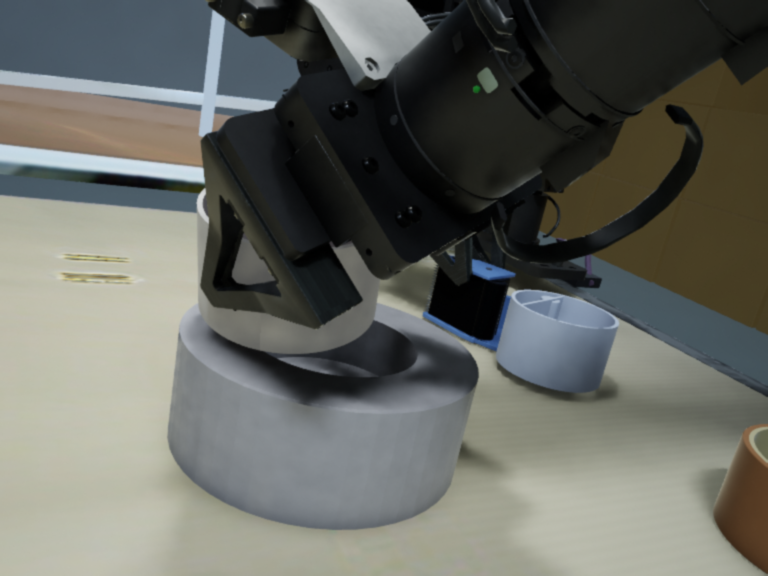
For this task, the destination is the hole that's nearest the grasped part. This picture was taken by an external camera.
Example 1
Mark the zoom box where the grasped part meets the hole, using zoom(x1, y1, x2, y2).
zoom(110, 90, 530, 510)
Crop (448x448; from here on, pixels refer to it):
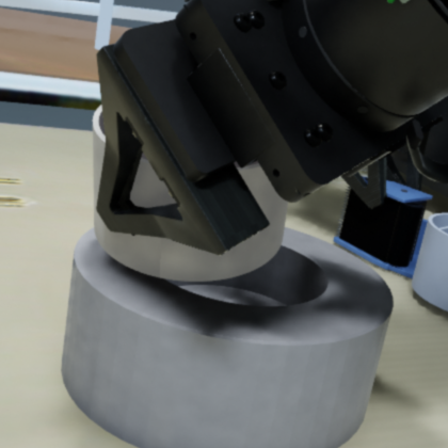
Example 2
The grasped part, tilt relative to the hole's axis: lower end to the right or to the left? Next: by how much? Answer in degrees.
4° right
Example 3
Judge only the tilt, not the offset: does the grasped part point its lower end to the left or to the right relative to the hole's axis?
right
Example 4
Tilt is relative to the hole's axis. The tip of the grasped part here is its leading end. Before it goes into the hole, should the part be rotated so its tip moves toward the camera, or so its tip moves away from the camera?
It should be rotated so its tip moves toward the camera.
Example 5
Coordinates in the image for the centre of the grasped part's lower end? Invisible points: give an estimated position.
[190, 225]
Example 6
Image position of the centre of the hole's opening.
[238, 264]
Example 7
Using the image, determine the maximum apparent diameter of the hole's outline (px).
184
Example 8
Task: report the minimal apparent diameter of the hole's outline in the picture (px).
69
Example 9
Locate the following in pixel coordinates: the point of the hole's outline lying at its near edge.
[235, 303]
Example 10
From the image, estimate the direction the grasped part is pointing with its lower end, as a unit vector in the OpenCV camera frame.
[-0.13, 0.85, 0.51]
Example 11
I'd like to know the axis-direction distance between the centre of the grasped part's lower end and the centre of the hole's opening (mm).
15.1
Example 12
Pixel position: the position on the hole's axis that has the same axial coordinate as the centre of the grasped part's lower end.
[244, 233]
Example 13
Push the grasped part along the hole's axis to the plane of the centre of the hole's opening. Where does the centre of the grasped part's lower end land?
[185, 257]
